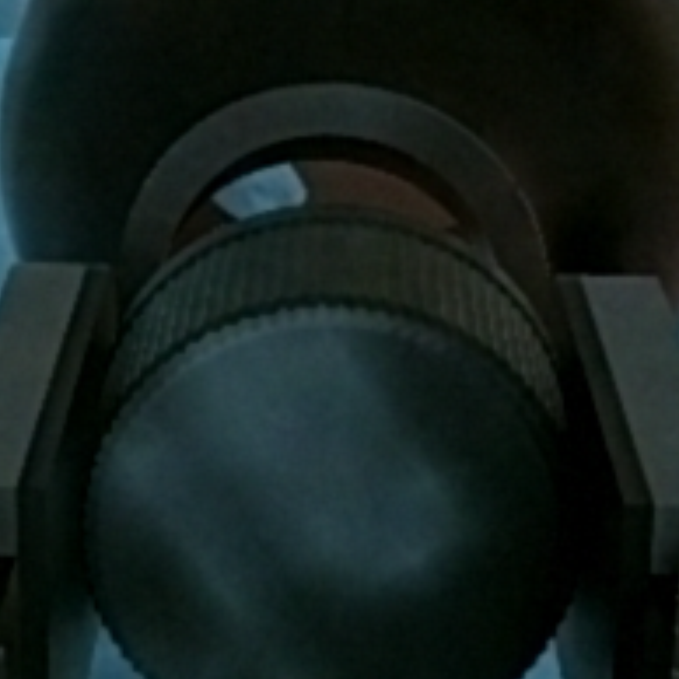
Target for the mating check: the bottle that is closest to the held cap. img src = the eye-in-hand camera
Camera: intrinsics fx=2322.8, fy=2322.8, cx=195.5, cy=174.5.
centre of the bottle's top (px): (330, 295)
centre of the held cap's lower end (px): (330, 425)
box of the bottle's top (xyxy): [116, 87, 548, 493]
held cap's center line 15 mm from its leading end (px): (329, 523)
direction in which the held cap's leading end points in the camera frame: [0.06, -0.29, 0.96]
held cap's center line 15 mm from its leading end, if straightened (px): (310, 523)
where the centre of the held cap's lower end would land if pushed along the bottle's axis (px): (352, 315)

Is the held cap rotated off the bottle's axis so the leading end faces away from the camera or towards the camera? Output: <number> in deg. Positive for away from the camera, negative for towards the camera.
1

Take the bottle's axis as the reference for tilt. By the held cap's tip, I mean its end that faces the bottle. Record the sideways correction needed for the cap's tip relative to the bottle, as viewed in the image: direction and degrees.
Right, 4°

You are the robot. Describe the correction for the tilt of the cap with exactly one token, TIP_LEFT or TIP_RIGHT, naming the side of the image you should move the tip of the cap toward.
TIP_RIGHT

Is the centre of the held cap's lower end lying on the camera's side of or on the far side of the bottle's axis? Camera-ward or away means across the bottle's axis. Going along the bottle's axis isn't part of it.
far side

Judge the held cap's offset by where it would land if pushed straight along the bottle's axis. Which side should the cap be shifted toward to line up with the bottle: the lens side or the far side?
the lens side
